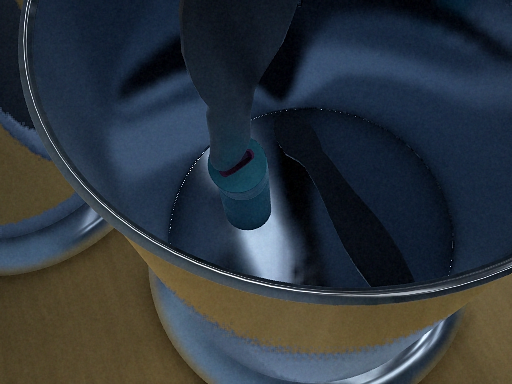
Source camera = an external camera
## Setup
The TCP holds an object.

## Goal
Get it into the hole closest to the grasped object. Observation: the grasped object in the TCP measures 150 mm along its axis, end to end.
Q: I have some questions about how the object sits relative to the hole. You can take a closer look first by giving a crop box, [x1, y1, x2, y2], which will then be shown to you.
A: [170, 100, 270, 200]
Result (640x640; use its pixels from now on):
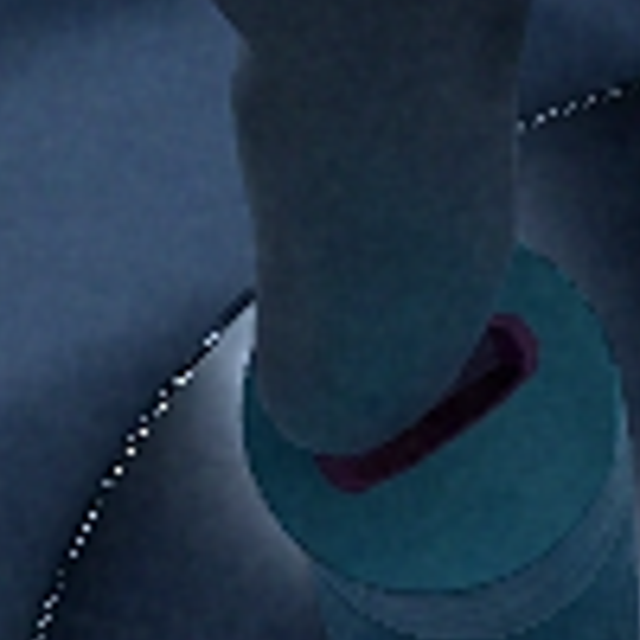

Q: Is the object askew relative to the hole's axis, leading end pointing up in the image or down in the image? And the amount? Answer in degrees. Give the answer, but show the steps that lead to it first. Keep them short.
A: Leading end at [388, 411]
50 mm back along its center line: [393, 249]
If it were straight, that would be at [265, 180]
The difference has a component of 68.8 px down in the image
At about 25.23 px/mm, that's 68.8 / 25.23 = 2.7 mm
Its back end leans asin(2.7 / 50) = 3° that way, so its leading end points up in the image
So: Up, 3°

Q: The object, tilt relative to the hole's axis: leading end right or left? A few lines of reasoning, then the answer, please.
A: Leading end at [388, 411]
50 mm back along its center line: [393, 249]
If it were straight, that would be at [265, 180]
The difference has a component of 128.0 px right
At about 25.7 px/mm, that's 128.0 / 25.7 = 5.0 mm
Its back end leans asin(5.0 / 50) = 6° that way, so its leading end points left
So: Left

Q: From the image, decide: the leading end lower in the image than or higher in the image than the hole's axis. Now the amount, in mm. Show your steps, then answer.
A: Leading end at [388, 411], hole at [429, 405]
Gap along the axis ≈ 1.9 mm
Pushed straight in, it lands at [391, 418]
Its miss has a component of 12.2 px down in the image
Scale that way ≈ 18.3 px/mm
Offset = 12.2 / 18.3 = 0.7 mm
So: Lower, 0.7 mm

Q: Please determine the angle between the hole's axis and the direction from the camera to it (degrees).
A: 12°

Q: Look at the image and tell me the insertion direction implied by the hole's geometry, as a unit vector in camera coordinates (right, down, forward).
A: [0.05, 0.13, 0.99]

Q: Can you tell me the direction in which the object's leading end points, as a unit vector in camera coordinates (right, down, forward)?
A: [-0.05, 0.07, 1.00]

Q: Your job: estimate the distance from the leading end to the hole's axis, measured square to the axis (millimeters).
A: 2.1 mm
